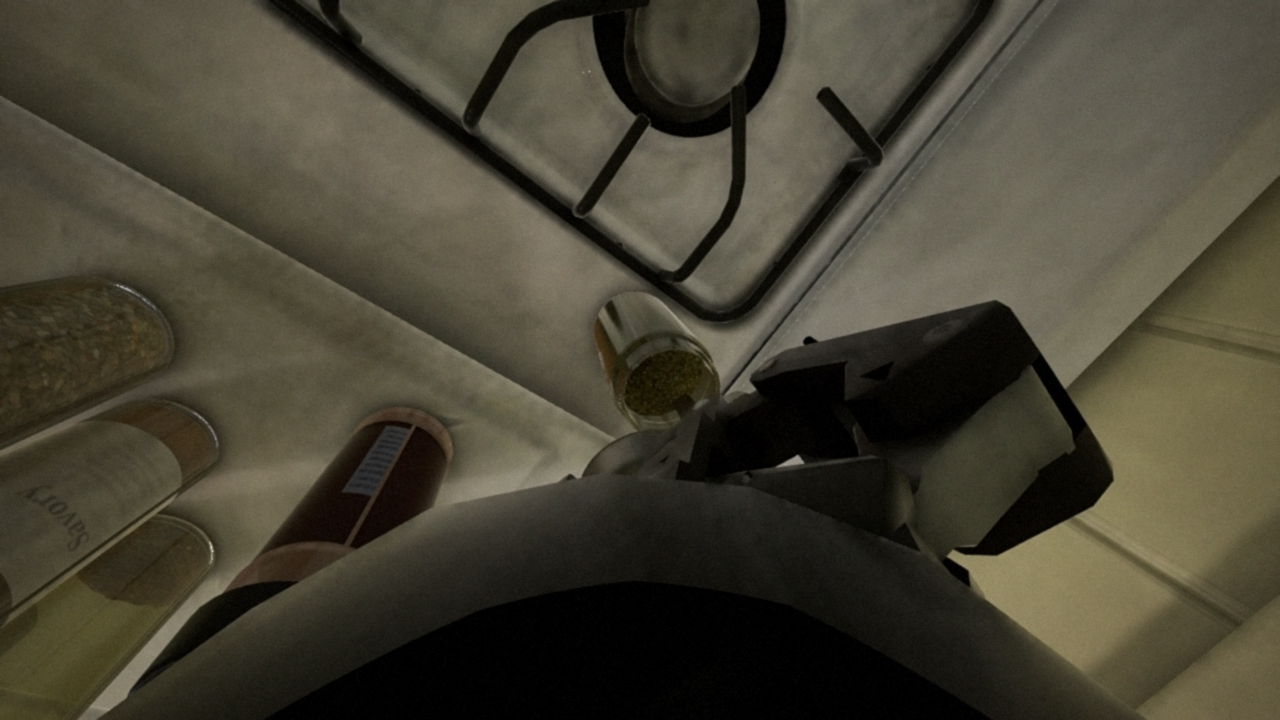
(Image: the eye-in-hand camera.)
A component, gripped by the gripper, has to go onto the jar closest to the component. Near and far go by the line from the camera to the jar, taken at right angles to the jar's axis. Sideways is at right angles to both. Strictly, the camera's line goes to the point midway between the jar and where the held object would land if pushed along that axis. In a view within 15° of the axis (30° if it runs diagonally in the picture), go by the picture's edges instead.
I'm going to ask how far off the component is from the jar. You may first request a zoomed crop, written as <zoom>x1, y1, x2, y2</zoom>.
<zoom>490, 220, 820, 550</zoom>
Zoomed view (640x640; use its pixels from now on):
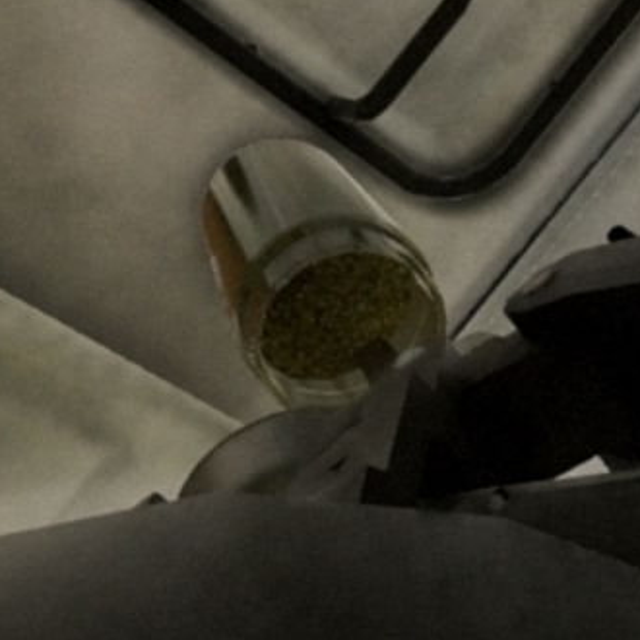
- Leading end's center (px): (307, 521)
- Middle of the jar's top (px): (350, 338)
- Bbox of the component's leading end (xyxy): [170, 403, 438, 627]
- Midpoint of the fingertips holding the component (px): (287, 464)
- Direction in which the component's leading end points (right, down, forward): [-0.18, -0.37, 0.91]
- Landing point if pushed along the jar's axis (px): (274, 415)
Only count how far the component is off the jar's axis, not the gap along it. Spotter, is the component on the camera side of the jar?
No
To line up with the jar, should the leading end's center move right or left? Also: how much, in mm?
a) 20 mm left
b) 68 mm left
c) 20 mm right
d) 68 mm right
c
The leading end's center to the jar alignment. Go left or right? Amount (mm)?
Right, 20 mm
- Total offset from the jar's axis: 22 mm
